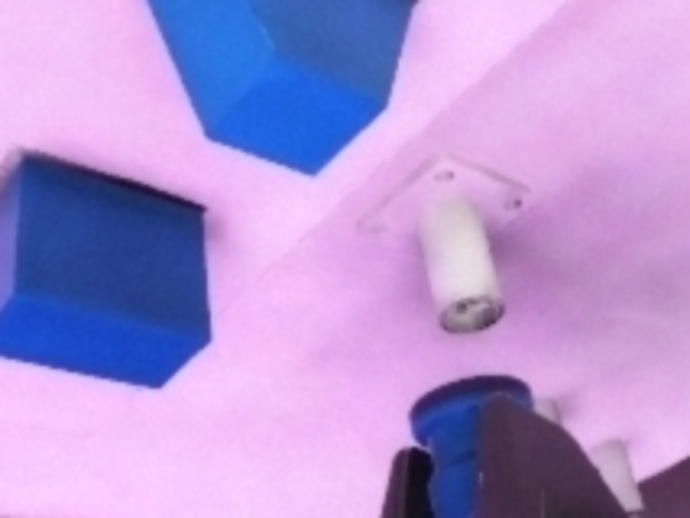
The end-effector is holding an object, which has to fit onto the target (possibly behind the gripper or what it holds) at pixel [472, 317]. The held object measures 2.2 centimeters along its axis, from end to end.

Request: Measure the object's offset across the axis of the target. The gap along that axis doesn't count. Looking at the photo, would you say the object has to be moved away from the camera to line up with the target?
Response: Yes
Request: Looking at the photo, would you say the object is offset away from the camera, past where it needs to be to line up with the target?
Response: No
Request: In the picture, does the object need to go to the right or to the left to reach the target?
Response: It needs to go to the right.
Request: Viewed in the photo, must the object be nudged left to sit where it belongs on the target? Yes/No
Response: No
